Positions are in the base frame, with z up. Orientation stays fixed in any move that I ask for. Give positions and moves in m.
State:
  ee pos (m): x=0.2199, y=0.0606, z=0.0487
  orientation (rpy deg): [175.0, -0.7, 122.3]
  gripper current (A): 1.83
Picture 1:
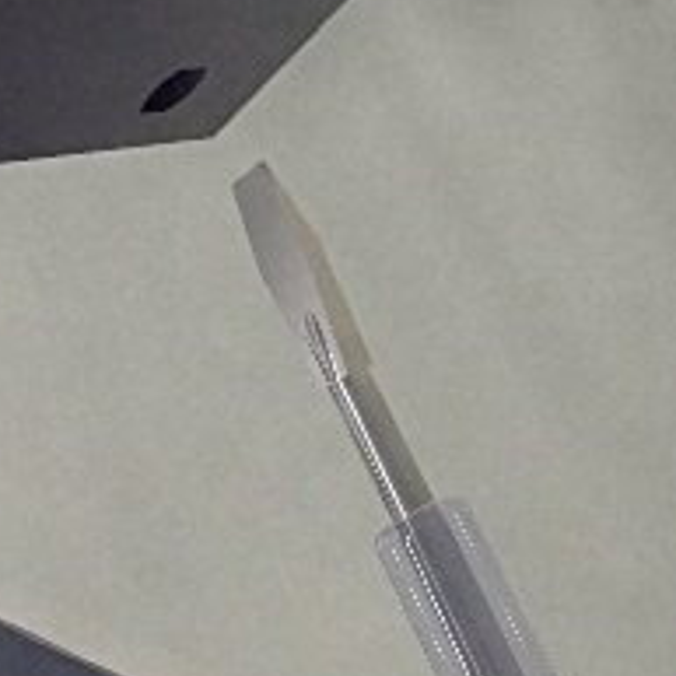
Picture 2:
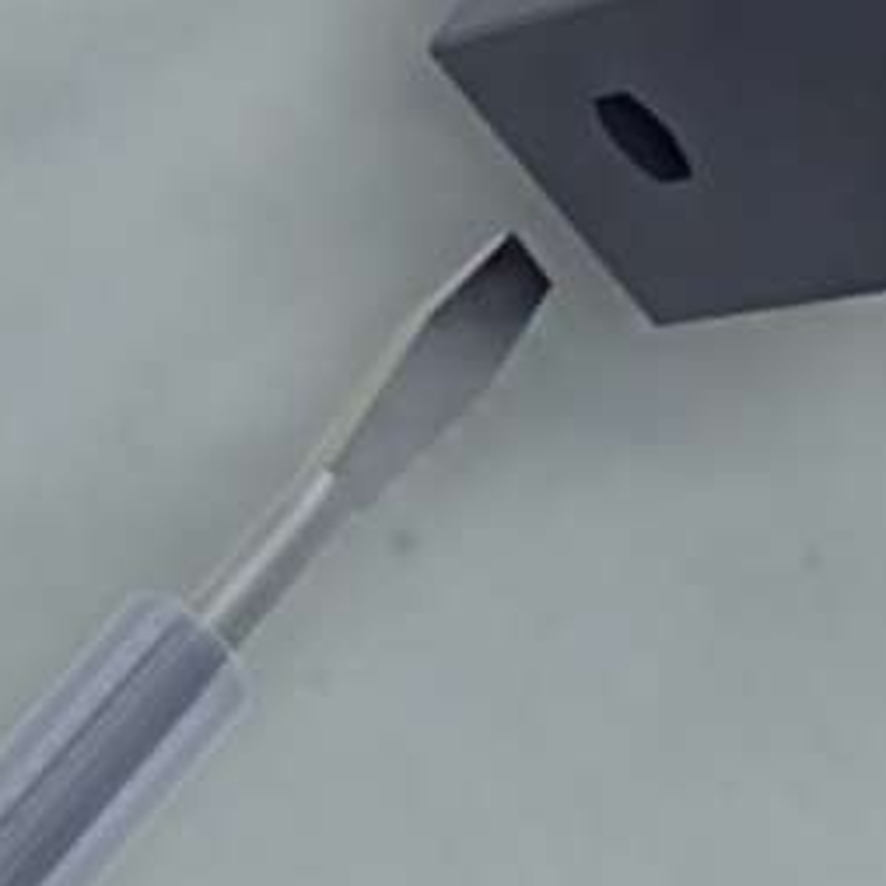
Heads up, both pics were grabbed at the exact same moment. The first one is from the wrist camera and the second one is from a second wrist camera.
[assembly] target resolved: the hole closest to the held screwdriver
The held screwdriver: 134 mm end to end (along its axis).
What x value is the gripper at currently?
0.2199
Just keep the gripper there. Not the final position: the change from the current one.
x=0.0000, y=0.0000, z=0.0000
